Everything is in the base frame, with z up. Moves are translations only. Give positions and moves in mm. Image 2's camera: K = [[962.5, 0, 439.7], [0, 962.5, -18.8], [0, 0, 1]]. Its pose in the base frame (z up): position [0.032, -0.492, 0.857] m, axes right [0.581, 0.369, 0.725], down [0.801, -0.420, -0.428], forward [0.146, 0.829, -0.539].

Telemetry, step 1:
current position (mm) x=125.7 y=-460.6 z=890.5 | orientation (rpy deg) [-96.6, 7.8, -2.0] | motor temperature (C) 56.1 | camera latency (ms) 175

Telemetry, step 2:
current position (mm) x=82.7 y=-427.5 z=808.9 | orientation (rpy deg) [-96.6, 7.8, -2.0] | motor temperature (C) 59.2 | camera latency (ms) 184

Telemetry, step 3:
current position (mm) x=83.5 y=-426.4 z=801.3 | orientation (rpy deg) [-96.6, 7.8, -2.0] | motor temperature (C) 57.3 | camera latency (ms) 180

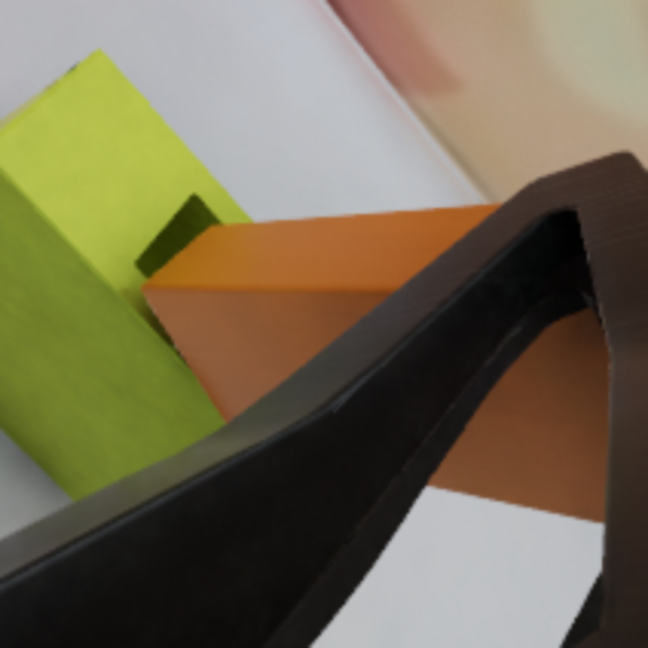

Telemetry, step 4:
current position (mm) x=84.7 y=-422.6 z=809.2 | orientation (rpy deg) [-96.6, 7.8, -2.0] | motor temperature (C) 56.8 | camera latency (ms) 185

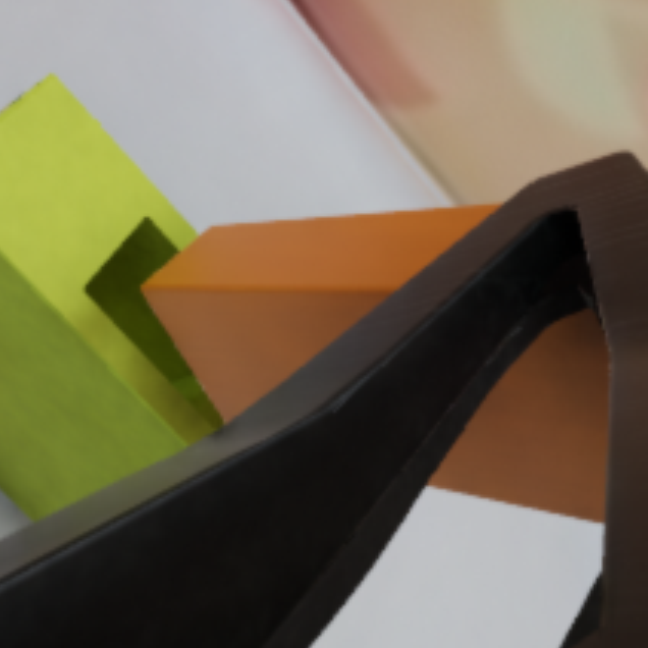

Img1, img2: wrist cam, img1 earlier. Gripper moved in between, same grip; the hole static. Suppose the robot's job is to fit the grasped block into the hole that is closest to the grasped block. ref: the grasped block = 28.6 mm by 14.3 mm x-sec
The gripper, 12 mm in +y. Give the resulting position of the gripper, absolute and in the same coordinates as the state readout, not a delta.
x=84.7 y=-410.6 z=809.2
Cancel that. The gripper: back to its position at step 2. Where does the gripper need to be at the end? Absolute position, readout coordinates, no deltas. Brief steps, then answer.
Now at x=84.7 y=-422.6 z=809.2
Move by x=-2.0 y=-4.9 z=-0.3
x: 84.7 - 2.0 = 82.7
y: -422.6 - 4.9 = -427.5
z: 809.2 - 0.3 = 808.9
Answer: x=82.7 y=-427.5 z=808.9
